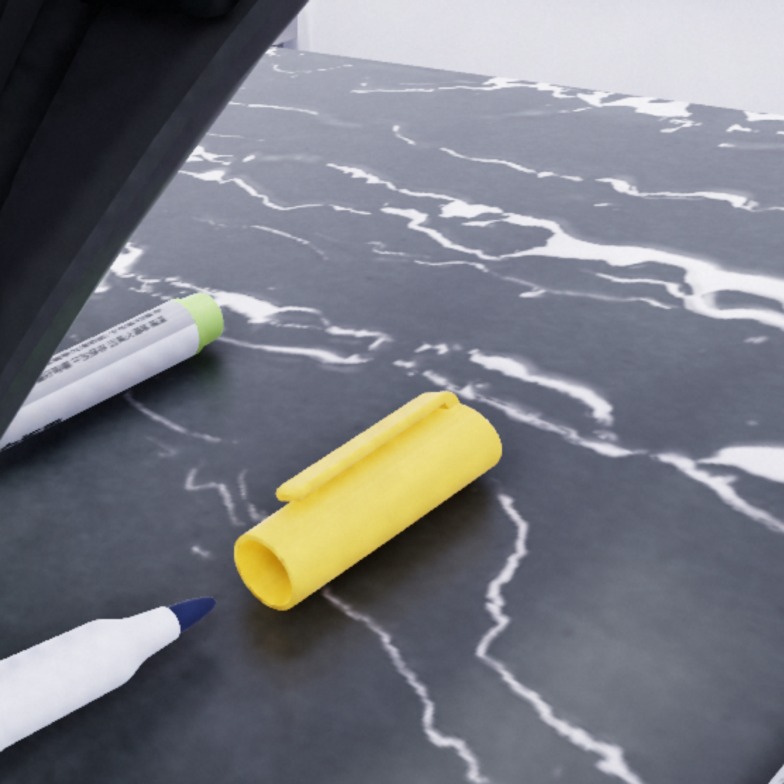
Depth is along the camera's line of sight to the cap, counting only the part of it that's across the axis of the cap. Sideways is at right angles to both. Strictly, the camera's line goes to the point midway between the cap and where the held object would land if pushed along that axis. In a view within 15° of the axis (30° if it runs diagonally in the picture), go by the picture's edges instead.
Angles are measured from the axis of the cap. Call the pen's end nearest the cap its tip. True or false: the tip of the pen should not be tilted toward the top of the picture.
False

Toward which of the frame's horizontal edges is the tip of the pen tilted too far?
Toward the bottom edge

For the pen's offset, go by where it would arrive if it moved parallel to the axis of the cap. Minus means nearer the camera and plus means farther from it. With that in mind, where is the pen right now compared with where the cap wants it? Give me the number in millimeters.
+2.1 mm

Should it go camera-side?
Yes.

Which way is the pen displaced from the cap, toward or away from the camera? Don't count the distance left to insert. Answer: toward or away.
away

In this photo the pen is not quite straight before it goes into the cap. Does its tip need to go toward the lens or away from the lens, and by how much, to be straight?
Toward the lens, 9°
